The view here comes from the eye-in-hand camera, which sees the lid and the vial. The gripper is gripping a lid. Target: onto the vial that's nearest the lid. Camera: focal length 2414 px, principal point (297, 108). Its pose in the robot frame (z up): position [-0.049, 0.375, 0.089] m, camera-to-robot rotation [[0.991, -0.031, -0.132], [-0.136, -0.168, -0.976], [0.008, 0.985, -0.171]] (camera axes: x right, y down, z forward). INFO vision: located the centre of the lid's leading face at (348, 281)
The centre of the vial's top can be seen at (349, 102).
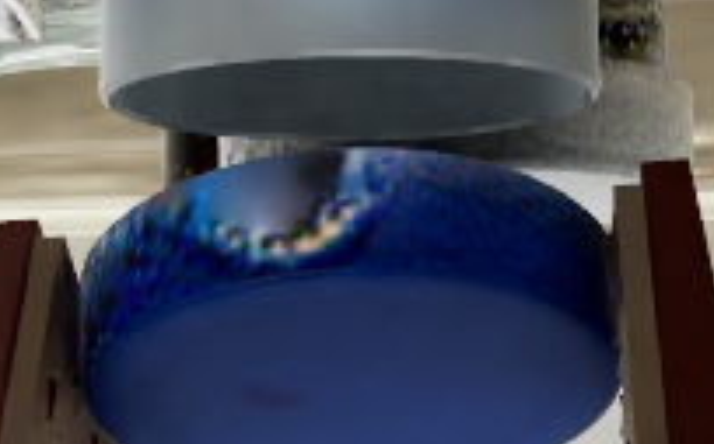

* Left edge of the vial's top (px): (98, 105)
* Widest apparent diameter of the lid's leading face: 536 px
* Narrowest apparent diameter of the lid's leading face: 249 px
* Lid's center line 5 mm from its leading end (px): (351, 341)
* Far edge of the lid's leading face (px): (352, 394)
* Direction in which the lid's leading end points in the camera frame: [-0.03, -0.85, 0.52]
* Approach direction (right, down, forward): [-0.01, -0.99, 0.17]
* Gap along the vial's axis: 12.4 mm
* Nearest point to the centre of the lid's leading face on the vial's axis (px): (351, 271)
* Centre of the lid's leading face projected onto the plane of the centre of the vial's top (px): (346, 119)
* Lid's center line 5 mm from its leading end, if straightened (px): (349, 348)

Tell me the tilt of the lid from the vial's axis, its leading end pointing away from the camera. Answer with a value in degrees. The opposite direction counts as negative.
21.8

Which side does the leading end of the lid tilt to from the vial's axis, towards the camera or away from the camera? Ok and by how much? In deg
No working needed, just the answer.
Away, 21.8°

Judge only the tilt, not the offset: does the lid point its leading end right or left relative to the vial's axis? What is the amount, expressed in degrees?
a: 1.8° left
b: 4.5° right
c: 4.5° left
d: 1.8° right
a

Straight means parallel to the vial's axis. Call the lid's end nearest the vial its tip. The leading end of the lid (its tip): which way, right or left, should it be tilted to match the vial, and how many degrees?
Right, 1.8°

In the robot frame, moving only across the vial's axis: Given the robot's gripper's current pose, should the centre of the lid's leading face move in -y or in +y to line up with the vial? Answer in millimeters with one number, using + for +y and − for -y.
7.5

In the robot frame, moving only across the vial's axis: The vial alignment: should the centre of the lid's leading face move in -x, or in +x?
+x

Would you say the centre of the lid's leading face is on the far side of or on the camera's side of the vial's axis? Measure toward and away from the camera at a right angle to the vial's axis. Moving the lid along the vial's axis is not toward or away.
Far side

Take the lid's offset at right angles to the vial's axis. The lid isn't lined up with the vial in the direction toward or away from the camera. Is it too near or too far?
Too far

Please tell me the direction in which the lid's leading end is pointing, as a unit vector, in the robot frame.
[-0.07, -0.37, -0.93]

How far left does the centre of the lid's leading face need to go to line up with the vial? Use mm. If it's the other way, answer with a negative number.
-0.3
